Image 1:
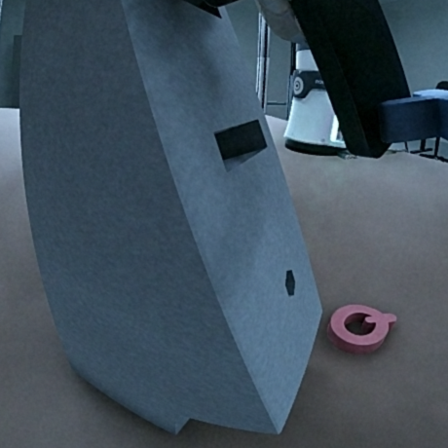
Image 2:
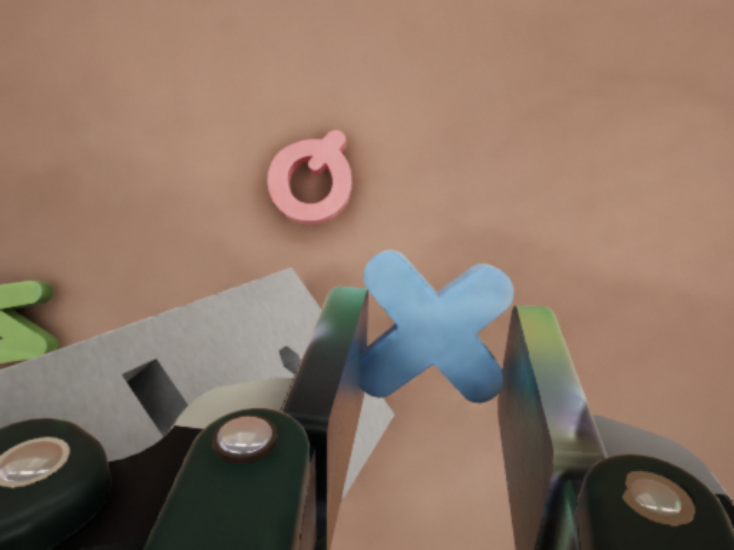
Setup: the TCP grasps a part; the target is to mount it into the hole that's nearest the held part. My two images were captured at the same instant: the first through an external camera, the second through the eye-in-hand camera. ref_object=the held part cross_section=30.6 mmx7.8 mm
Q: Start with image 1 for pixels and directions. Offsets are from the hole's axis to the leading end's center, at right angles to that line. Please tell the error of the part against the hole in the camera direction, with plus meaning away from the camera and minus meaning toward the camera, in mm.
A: -9.5 mm
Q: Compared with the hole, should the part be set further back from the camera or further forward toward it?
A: Further back
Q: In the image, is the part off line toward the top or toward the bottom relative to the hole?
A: Toward the bottom
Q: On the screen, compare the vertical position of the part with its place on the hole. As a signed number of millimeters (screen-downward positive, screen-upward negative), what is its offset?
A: +5.9 mm
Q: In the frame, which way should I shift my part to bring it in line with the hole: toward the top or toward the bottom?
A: top
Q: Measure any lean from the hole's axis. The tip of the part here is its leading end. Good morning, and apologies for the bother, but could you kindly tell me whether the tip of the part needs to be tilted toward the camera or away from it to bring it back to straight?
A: Away
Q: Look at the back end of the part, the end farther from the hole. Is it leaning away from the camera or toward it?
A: Away
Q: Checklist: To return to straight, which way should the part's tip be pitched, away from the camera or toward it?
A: The tip should be pitched 7° away from the camera.
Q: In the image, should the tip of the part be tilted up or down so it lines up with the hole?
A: down
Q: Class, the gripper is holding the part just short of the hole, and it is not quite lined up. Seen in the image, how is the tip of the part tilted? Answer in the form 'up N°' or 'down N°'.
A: up 11°
